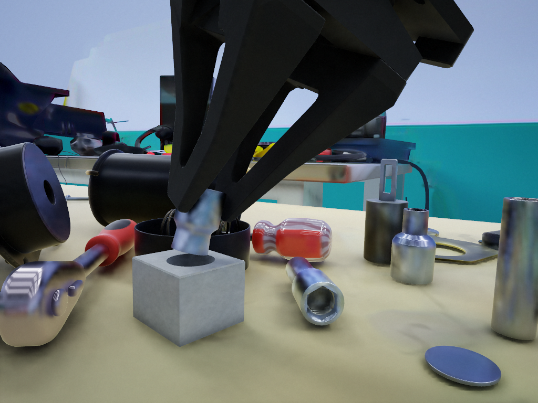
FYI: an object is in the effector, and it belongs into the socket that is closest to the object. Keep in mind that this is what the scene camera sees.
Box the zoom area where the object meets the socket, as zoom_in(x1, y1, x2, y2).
zoom_in(140, 170, 260, 290)
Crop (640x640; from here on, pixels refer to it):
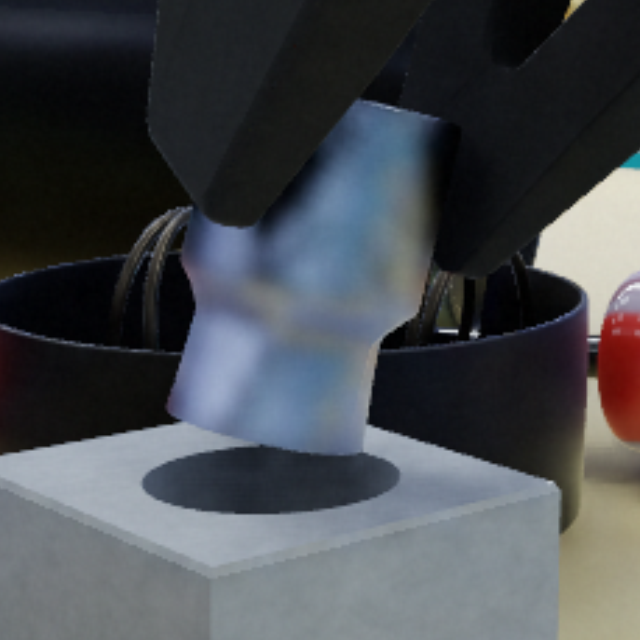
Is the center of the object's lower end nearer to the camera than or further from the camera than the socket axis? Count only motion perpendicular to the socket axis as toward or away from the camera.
Further
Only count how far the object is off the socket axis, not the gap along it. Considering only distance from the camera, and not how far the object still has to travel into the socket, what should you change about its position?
Move it closer to the camera
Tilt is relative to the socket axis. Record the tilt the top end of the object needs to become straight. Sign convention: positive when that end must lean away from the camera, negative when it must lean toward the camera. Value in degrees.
-6°
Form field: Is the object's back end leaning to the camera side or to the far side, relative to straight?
The back end leans 6° to the far side.
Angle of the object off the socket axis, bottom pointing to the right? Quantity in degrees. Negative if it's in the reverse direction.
-14
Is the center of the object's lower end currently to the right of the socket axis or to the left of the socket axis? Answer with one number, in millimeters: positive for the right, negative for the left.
-0.6
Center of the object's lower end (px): (264, 431)
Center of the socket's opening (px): (272, 477)
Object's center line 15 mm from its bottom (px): (314, 229)
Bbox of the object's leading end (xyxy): [165, 406, 361, 456]
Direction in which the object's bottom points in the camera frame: [-0.23, 0.97, -0.04]
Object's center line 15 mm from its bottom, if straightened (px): (264, 225)
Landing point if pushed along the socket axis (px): (264, 469)
